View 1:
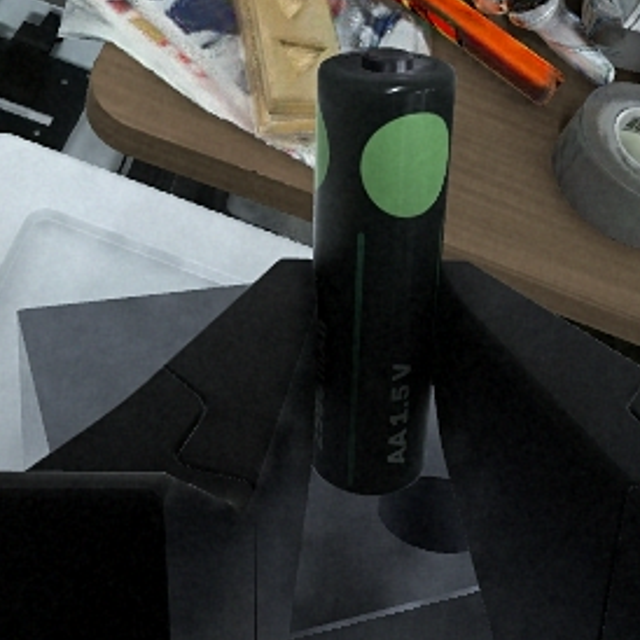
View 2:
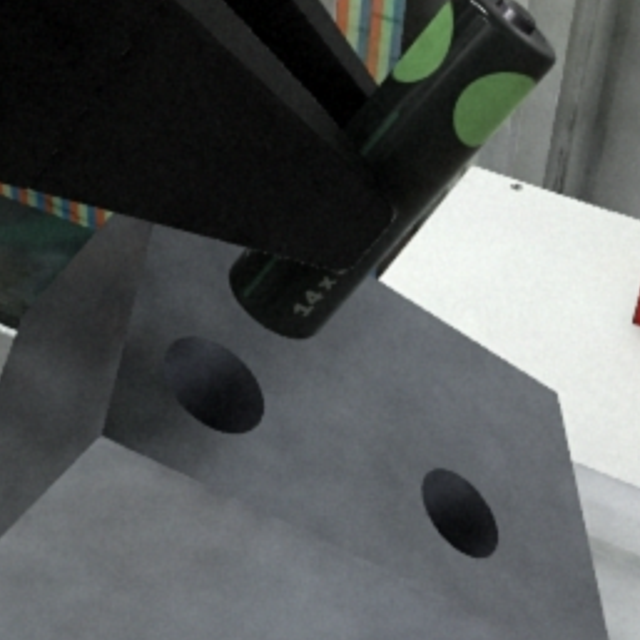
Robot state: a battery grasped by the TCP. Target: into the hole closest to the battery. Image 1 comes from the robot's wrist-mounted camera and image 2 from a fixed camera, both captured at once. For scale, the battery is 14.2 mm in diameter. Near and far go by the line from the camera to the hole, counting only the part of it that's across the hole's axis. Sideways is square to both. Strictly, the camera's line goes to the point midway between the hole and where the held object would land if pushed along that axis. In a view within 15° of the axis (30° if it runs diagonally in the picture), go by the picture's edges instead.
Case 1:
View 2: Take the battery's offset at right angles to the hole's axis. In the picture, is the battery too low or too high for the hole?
It's too high in the picture.
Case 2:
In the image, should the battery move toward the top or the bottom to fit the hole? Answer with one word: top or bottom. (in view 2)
bottom
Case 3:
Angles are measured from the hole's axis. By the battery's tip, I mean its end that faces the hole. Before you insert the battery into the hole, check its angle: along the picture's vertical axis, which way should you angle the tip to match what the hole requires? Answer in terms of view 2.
Up
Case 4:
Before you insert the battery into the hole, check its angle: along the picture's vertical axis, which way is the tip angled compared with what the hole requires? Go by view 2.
Down
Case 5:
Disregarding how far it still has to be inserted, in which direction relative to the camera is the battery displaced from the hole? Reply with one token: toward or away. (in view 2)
away
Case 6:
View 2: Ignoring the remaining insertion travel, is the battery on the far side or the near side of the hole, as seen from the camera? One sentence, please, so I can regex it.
It is on the far side.
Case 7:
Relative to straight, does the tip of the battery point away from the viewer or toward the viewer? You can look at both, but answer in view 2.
toward
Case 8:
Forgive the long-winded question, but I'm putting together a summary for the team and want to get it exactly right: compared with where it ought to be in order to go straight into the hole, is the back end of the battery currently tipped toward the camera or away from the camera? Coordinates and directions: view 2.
Away
